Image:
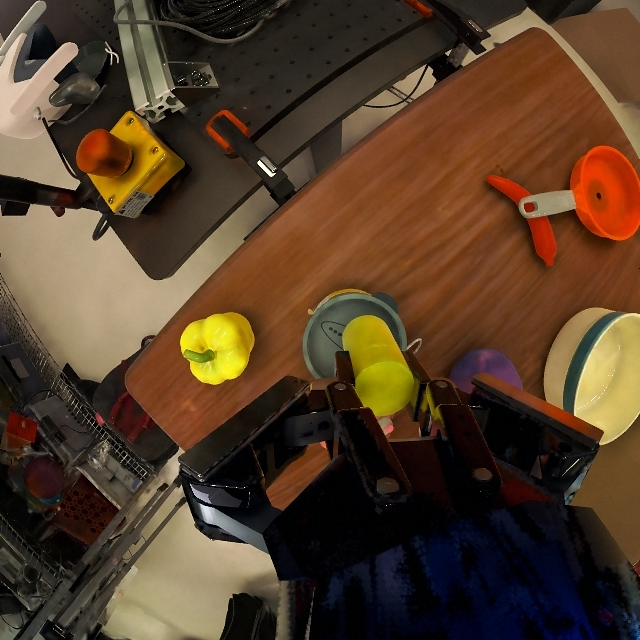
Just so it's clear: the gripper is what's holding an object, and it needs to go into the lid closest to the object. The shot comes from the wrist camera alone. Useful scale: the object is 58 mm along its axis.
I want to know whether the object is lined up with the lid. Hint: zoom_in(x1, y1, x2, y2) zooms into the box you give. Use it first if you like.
zoom_in(270, 230, 470, 430)
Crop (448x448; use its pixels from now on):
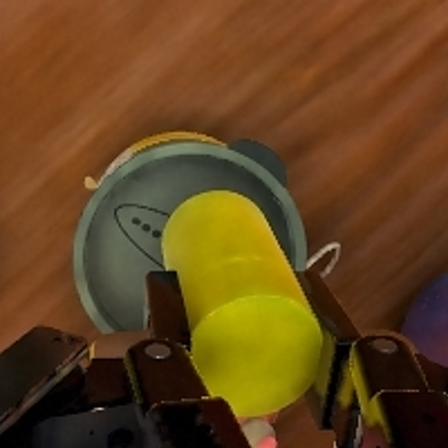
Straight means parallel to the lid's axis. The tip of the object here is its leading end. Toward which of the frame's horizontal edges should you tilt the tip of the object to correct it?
Toward the bottom edge
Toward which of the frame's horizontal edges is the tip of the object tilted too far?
Toward the top edge
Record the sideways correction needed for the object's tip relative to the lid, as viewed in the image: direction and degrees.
Right, 2°
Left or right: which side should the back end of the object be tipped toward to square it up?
Left
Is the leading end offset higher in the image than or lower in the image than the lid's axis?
higher
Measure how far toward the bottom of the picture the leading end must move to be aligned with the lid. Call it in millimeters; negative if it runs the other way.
6.6
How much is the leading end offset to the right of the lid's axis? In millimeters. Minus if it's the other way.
6.4
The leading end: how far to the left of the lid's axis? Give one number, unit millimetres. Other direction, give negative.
-6.4
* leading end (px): (215, 241)
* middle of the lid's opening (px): (190, 261)
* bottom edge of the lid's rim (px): (187, 360)
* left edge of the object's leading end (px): (161, 241)
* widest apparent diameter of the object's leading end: 108 px
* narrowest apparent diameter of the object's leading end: 97 px
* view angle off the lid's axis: 15°
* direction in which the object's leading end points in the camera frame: [0.00, -0.36, 0.93]
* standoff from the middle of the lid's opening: 3.5 mm
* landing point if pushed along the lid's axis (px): (214, 238)
